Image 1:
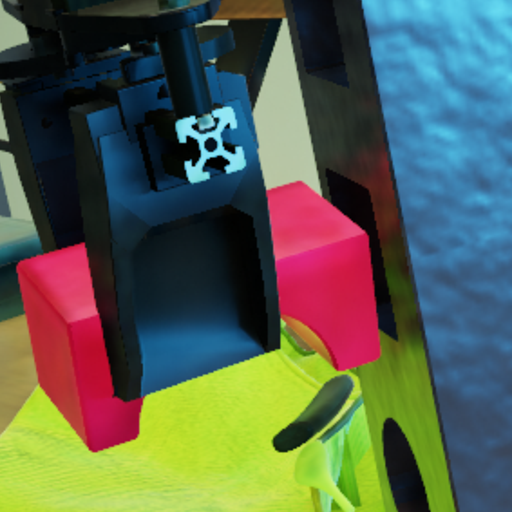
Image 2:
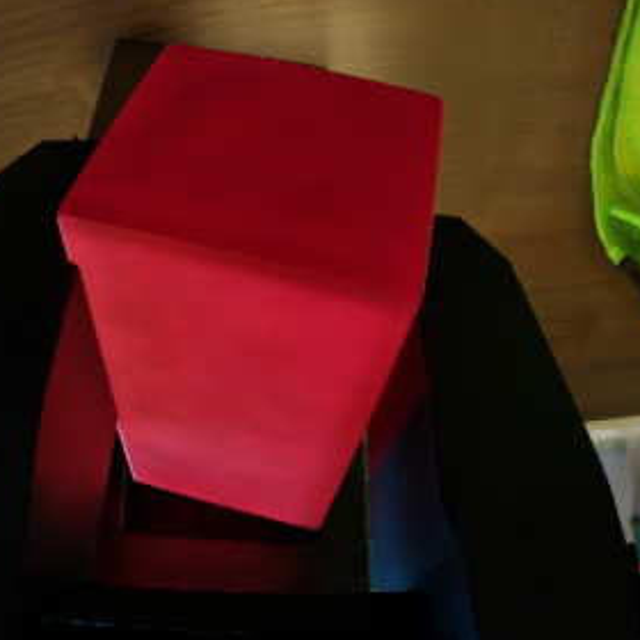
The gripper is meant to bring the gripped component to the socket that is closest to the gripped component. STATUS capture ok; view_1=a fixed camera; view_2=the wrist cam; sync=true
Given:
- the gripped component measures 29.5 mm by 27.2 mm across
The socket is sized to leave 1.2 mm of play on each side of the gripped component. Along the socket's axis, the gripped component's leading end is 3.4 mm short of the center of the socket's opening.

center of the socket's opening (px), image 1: [360, 252]
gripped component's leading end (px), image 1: [342, 267]
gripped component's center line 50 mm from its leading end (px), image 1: [97, 343]
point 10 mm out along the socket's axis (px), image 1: [311, 265]
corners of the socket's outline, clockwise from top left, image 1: [324, 167], [369, 189], [399, 343], [353, 310]
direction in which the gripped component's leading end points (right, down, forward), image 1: [0.88, -0.27, 0.39]
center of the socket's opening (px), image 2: [225, 451]
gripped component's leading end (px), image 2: [247, 430]
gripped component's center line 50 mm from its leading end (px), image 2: [267, 208]
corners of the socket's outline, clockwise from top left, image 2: [135, 362], [318, 380], [323, 545], [118, 531]
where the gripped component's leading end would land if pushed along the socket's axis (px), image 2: [243, 438]
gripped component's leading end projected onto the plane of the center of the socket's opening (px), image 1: [359, 263]
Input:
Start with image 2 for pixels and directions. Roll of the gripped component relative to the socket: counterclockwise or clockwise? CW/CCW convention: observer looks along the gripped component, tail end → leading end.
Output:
clockwise
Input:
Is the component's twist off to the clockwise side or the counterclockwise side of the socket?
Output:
clockwise
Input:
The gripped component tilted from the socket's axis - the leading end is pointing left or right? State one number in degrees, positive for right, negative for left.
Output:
8
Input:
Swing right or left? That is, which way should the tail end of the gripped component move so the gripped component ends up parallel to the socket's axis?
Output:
right
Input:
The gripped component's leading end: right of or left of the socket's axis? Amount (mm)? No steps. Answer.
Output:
right, 1.9 mm
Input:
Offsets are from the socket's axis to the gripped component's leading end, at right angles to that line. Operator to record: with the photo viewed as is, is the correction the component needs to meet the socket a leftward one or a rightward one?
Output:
Leftward
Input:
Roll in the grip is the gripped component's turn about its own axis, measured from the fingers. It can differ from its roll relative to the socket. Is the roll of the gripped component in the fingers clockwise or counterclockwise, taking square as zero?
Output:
clockwise
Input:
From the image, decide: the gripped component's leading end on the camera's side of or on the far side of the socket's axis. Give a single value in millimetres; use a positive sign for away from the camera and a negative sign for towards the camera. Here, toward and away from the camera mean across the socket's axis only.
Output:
3.4
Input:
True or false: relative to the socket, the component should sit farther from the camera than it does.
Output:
False
